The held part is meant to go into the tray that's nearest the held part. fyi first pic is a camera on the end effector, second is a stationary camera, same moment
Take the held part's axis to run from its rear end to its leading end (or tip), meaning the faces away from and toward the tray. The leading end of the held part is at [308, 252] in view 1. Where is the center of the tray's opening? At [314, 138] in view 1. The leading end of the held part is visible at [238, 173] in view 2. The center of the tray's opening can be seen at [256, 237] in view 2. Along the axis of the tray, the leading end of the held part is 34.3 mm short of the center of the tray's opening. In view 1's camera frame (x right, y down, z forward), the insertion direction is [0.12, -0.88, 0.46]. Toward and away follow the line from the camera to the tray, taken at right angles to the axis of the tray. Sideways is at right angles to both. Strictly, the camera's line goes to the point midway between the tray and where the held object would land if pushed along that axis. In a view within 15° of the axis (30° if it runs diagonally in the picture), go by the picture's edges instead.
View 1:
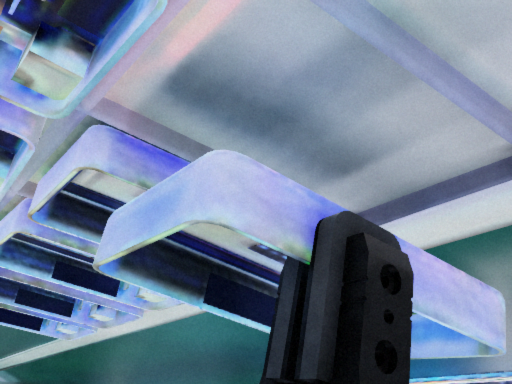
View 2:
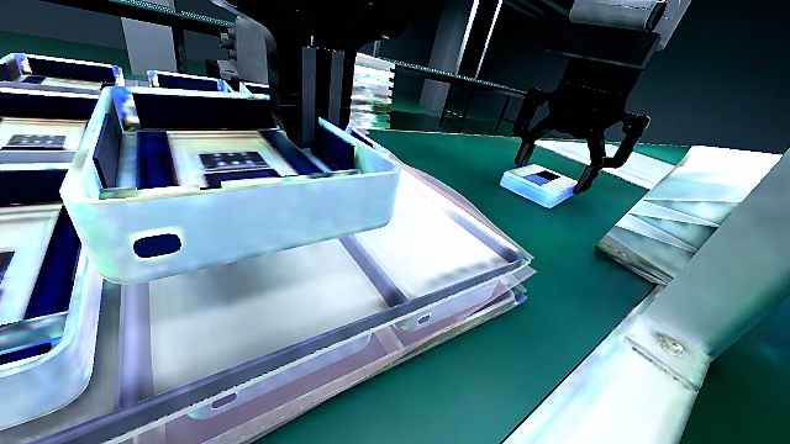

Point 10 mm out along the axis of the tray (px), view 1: [311, 165]
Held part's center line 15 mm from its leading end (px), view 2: [233, 131]
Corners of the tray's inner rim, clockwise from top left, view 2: [136, 184], [299, 177], [404, 302], [135, 402]
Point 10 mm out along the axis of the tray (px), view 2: [255, 218]
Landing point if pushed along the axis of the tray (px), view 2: [241, 249]
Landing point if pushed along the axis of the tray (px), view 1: [315, 156]
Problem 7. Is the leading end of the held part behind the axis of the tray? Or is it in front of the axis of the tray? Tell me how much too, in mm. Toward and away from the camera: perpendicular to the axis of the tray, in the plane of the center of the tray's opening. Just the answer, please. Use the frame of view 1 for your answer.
Behind, 10.3 mm
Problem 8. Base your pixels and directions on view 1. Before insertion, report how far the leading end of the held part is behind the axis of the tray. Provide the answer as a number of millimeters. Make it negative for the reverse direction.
10.3
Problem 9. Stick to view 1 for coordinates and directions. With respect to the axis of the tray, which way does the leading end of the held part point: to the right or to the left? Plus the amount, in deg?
Right, 4°
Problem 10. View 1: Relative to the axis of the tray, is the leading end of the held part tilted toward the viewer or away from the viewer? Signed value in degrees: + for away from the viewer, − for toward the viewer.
-1
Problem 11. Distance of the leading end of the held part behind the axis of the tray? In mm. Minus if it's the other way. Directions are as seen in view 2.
-8.7
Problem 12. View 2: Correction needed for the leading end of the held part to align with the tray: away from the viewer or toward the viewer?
Away
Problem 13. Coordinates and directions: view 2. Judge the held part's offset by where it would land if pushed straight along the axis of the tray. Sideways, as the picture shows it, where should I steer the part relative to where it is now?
Further right
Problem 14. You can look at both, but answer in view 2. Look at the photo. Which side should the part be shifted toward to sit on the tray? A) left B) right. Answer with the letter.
B
